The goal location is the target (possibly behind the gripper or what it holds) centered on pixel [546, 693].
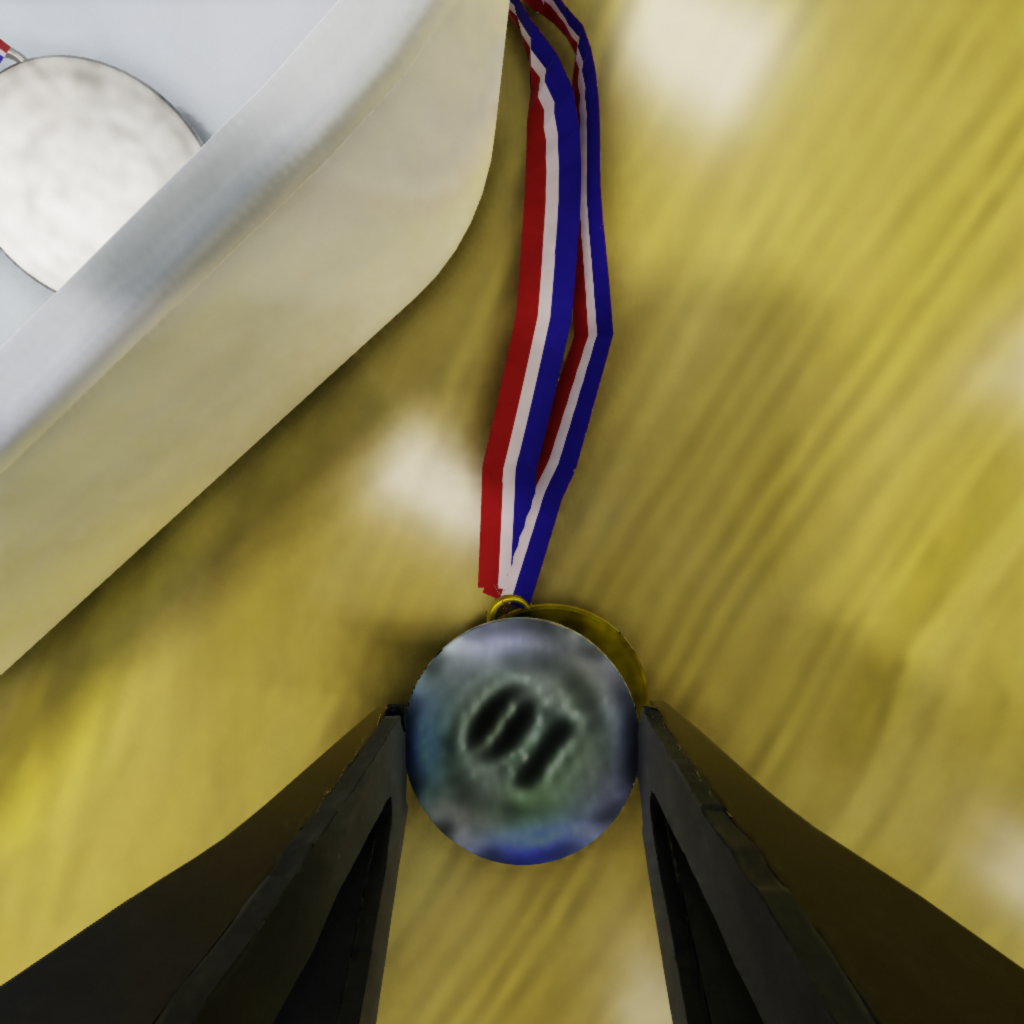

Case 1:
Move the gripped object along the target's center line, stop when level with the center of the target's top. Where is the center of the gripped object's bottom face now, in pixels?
(522, 710)
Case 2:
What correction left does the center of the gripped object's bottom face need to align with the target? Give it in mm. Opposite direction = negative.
-4.6
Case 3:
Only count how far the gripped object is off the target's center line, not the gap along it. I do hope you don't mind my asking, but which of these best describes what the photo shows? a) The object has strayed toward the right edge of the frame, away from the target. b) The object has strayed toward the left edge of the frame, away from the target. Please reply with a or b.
b
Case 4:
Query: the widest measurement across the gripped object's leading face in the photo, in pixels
239
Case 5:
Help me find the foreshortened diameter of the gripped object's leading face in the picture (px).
229
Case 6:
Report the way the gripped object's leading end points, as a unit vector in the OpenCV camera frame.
[0.03, 0.10, 0.99]
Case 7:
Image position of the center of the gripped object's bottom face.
(521, 733)
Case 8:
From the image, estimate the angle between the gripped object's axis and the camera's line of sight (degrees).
16.9
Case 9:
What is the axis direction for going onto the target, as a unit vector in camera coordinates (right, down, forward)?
[0.04, -0.10, 0.99]
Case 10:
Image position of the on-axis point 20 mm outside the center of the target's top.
(549, 751)
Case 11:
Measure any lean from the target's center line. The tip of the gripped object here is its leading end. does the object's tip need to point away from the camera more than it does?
no
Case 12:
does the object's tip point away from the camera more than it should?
yes
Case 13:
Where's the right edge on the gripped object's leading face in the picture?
(637, 735)
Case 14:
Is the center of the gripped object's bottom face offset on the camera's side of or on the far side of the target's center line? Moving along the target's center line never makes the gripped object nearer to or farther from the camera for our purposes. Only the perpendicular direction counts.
far side
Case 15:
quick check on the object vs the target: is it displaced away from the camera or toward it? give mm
away from the camera, 3.3 mm
